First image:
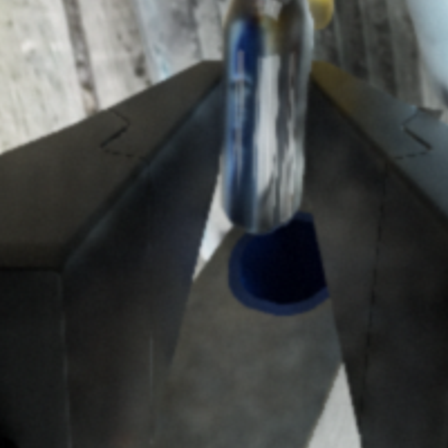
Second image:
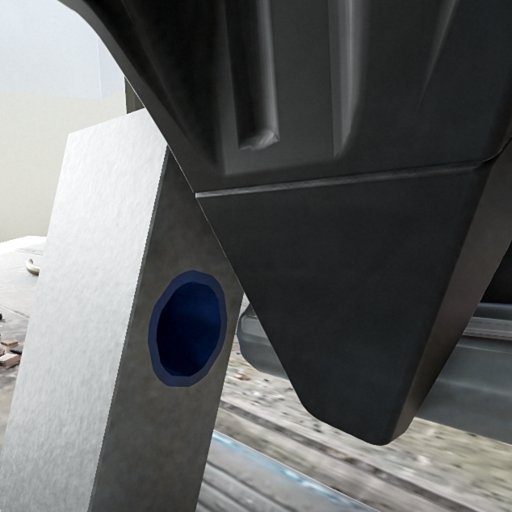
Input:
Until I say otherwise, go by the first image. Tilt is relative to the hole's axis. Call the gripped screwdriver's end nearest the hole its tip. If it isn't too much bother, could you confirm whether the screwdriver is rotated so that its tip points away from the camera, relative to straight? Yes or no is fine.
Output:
Yes
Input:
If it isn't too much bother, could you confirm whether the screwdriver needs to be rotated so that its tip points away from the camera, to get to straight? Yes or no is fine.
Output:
No
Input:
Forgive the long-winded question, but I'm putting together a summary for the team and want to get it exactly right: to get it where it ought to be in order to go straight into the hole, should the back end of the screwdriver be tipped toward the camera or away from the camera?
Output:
Away
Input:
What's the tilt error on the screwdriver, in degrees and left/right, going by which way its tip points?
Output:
9° left
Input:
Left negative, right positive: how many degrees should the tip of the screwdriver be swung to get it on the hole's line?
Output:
9°
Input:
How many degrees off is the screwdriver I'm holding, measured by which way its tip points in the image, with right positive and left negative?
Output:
-9°
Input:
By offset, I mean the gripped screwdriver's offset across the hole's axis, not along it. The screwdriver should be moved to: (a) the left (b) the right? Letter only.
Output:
b
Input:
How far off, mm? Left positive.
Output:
4 mm
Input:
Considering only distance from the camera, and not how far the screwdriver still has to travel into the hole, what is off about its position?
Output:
It is too close to the camera
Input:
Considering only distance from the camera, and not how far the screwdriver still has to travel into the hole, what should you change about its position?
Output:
Move it farther from the camera
